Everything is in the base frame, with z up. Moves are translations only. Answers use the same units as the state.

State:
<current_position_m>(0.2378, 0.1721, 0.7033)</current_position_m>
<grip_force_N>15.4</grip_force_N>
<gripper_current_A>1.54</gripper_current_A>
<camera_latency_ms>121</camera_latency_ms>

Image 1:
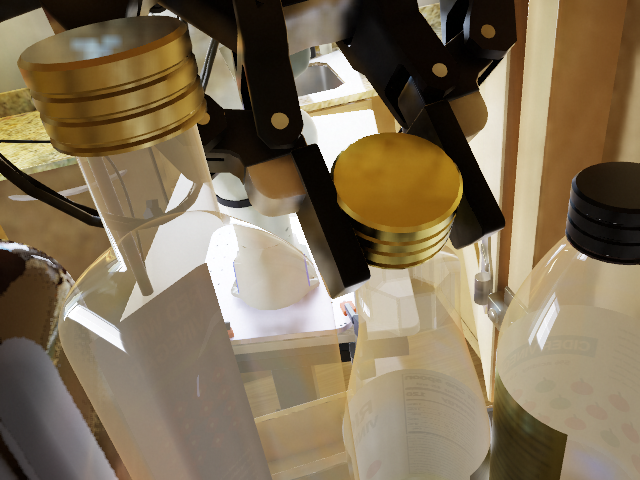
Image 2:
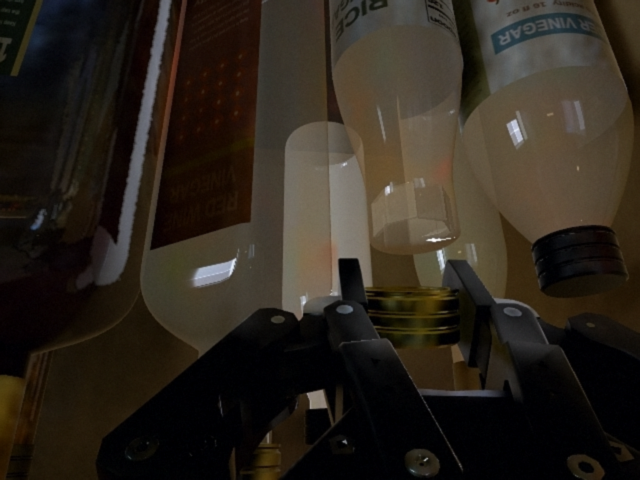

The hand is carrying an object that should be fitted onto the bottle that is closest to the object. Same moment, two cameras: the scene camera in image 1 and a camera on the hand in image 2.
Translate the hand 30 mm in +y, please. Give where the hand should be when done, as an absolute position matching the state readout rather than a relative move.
(0.2378, 0.2021, 0.7033)
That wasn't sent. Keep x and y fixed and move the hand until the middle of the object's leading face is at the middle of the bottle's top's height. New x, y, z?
(0.2378, 0.1721, 0.6844)
